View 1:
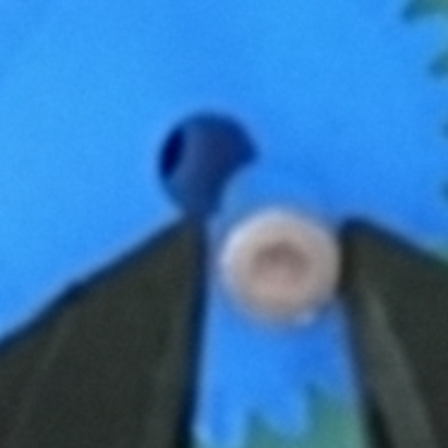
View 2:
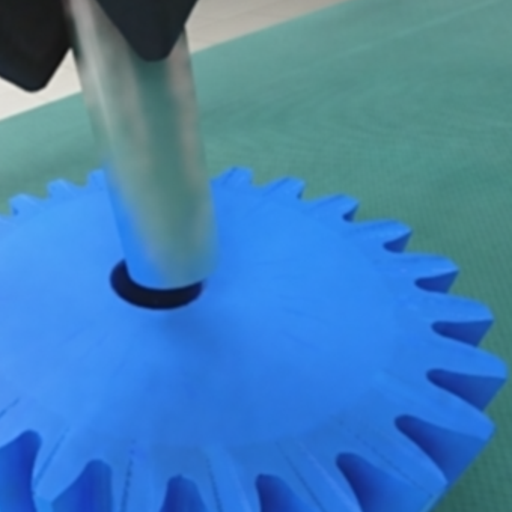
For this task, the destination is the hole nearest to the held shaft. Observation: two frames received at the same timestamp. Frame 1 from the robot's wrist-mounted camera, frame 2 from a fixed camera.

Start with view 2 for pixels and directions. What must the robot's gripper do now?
Swing the held shaft's back end 13° to the right and 7° toward the viewer, pivoting on its leading end. Move the held shaft 2.3 mm to the left and 7.3 mm away from the viewer. Then slide it straight in.
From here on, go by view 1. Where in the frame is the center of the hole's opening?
(209, 164)
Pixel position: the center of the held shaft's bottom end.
(268, 205)
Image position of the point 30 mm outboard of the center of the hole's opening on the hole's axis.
(272, 183)
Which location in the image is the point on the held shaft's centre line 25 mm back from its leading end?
(274, 232)
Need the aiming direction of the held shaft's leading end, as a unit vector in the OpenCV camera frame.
[-0.06, -0.02, 1.00]
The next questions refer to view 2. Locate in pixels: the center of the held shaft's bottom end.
(173, 266)
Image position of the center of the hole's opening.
(156, 278)
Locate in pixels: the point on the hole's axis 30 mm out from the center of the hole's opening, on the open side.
(167, 91)
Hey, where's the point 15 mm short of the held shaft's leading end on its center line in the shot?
(152, 165)
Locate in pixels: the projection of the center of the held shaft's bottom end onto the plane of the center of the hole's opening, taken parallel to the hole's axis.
(170, 310)
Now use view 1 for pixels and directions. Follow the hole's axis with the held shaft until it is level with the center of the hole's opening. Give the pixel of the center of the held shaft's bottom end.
(251, 199)
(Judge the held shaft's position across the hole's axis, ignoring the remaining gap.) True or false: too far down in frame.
True
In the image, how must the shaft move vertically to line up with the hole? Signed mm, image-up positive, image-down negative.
+2.8 mm
